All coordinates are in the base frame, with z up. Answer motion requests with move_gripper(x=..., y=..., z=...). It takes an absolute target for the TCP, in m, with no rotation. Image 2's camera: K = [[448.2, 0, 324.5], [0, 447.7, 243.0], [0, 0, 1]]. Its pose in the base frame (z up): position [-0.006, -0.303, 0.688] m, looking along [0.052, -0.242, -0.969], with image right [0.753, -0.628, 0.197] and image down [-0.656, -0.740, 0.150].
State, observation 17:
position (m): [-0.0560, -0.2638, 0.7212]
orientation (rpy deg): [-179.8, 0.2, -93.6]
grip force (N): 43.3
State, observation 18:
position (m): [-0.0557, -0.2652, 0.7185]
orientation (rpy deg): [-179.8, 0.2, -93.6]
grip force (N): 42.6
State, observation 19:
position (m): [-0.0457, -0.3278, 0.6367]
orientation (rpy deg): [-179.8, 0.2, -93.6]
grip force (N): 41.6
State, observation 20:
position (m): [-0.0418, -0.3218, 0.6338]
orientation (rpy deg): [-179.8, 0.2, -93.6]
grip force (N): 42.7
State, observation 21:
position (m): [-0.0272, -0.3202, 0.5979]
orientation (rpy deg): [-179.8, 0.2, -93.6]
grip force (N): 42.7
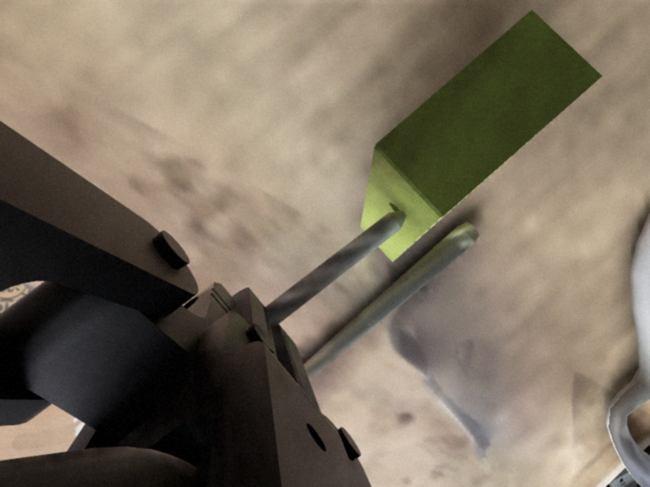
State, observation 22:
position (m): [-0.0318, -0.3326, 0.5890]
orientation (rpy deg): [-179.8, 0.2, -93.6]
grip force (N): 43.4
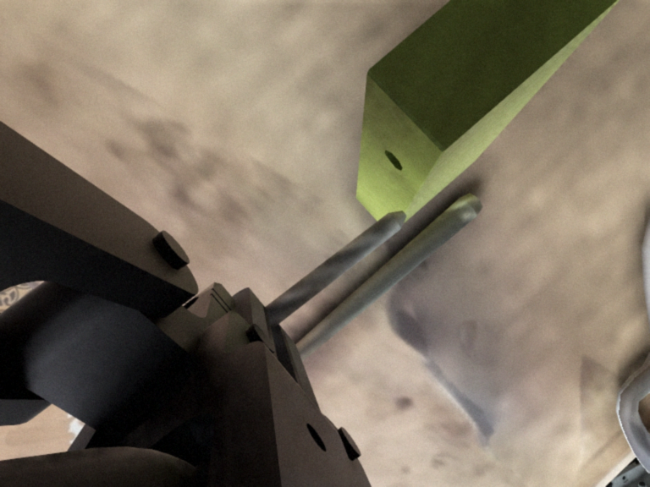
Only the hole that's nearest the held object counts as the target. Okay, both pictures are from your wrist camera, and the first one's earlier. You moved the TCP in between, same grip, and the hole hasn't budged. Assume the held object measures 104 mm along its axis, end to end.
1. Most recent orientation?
[-179.8, 0.2, -93.6]

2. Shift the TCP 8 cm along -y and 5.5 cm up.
move_gripper(x=-0.0318, y=-0.4126, z=0.6440)

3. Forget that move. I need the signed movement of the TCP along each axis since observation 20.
[0.0100, -0.0108, -0.0448]
